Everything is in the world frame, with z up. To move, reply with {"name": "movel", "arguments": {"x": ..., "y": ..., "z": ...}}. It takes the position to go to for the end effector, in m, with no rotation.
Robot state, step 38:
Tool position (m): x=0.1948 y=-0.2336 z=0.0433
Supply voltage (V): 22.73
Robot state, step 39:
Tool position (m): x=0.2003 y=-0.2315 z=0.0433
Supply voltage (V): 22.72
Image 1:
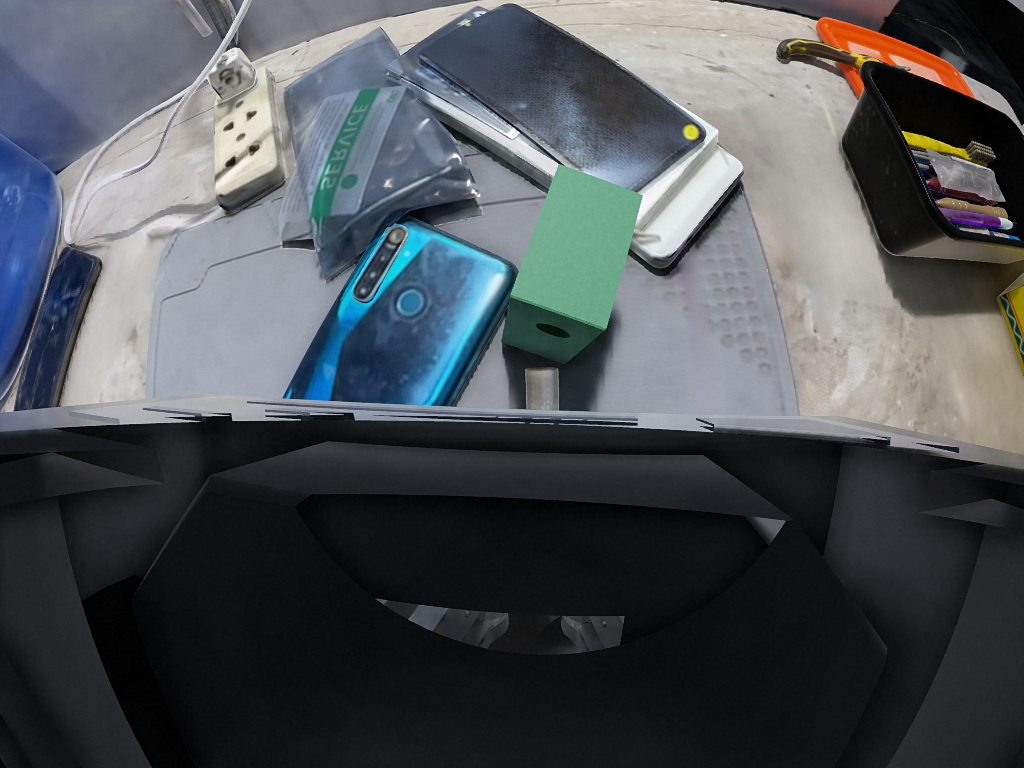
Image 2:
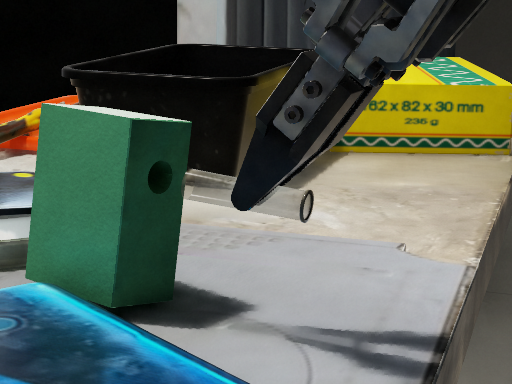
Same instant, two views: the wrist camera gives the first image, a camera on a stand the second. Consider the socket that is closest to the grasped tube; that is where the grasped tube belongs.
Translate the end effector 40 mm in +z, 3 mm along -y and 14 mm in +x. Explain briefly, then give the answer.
Now at x=0.2003 y=-0.2315 z=0.0433
Move by x=0.0140 y=-0.0030 z=0.0400
x: 0.2003 + 0.0140 = 0.2143
y: -0.2315 - 0.0030 = -0.2345
z: 0.0433 + 0.0400 = 0.0833
So: {"name": "movel", "arguments": {"x": 0.2143, "y": -0.2345, "z": 0.0833}}

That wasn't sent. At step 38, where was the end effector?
x=0.1948 y=-0.2336 z=0.0433
